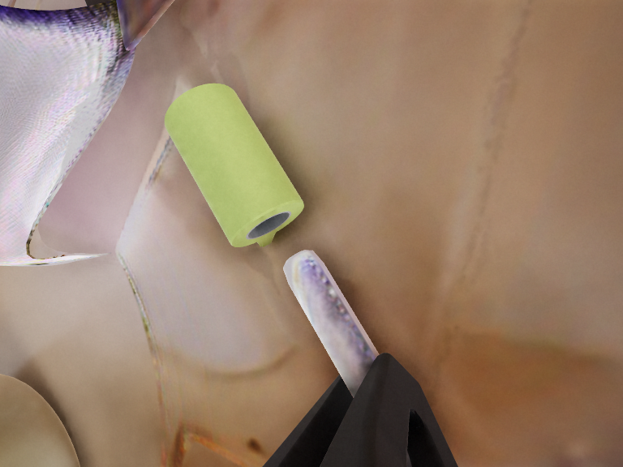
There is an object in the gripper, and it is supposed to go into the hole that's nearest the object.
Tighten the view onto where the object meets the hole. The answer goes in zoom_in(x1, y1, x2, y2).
zoom_in(150, 170, 410, 430)
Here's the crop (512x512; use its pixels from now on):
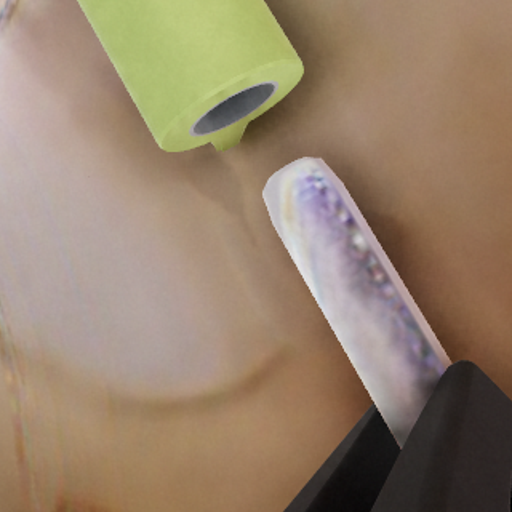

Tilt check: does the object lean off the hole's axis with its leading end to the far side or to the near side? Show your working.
If it were straight, the object would be seen about 82° from end-on
It's seen about 78° from end-on
Its tail end leans 82 - 78 = 4° to the near side, so its leading end points to the far side
Answer: Far side

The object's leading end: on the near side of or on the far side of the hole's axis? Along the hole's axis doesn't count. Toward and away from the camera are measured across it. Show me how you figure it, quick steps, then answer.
Leading end at (288, 169), hole at (234, 109)
Gap along the axis ≈ 11.1 mm
Pushed straight in, it lands at (250, 105)
Its miss has a component of 4.8 px to the far side
Scale that way ≈ 1.71 px/mm
Offset = 4.8 / 1.71 = 2.8 mm
Answer: Far side

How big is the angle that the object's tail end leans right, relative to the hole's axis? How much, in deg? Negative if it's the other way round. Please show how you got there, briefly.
Leading end at (288, 169)
30 mm back along its center line: (398, 357)
If it were straight, that would be at (398, 355)
The difference has a component of 1.4 px left
At about 7.35 px/mm, that's 1.4 / 7.35 = 0.2 mm
Its tail end leans asin(0.2 / 30) = 0° that way
Answer: 0
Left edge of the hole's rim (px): (194, 132)
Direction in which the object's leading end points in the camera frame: [-0.51, -0.83, 0.24]
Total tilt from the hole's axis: 4 degrees
